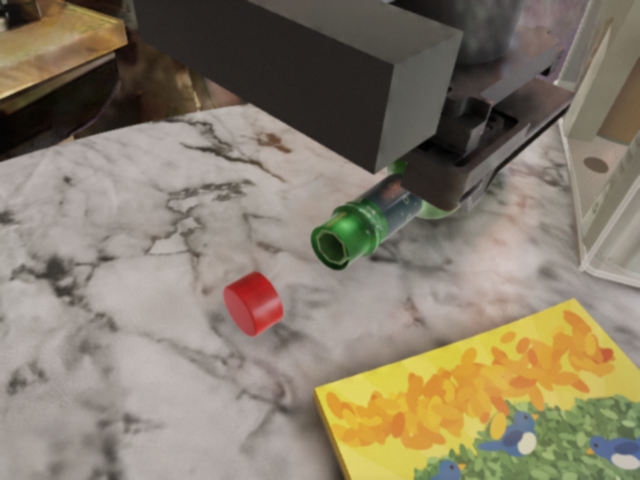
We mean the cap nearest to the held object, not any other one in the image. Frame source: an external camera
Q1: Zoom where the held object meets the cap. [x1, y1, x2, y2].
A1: [200, 160, 450, 410]
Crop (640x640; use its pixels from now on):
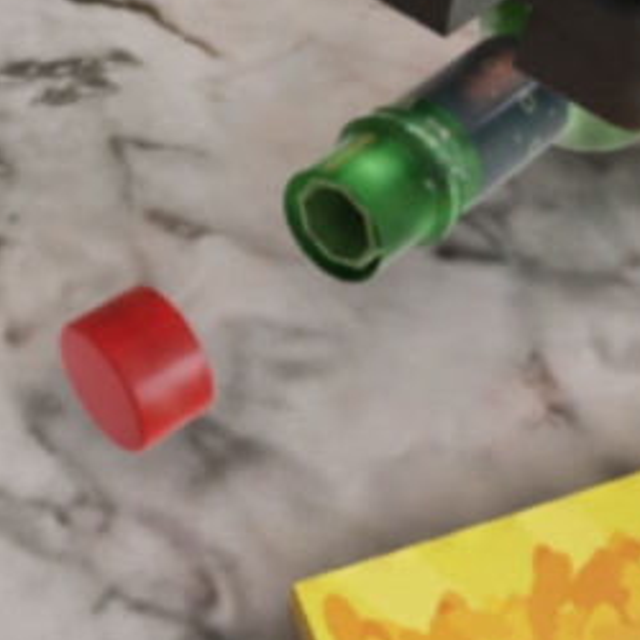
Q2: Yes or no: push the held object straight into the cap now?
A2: No. Swing the held object's tail end 4° down in the image and 5° closer to the camera, pivoting on its leading end. Shift the held object 3.3 mm down in the image and 5.0 mm farther from the camera. Then guide it straight in.
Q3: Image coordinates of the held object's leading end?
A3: (331, 227)
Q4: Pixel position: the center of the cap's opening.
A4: (168, 347)
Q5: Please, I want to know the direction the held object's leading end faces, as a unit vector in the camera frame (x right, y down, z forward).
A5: [-0.65, 0.46, -0.60]
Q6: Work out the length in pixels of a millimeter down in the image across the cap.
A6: 6.1
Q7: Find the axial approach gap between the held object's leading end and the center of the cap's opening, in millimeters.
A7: 35.6 mm
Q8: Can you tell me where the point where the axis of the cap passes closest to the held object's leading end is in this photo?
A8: (327, 250)
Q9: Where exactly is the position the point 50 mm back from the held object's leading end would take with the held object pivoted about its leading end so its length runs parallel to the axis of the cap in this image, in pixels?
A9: (516, 116)
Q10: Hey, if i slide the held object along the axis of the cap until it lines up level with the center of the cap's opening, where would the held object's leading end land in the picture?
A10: (168, 324)
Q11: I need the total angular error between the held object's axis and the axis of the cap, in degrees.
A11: 7°
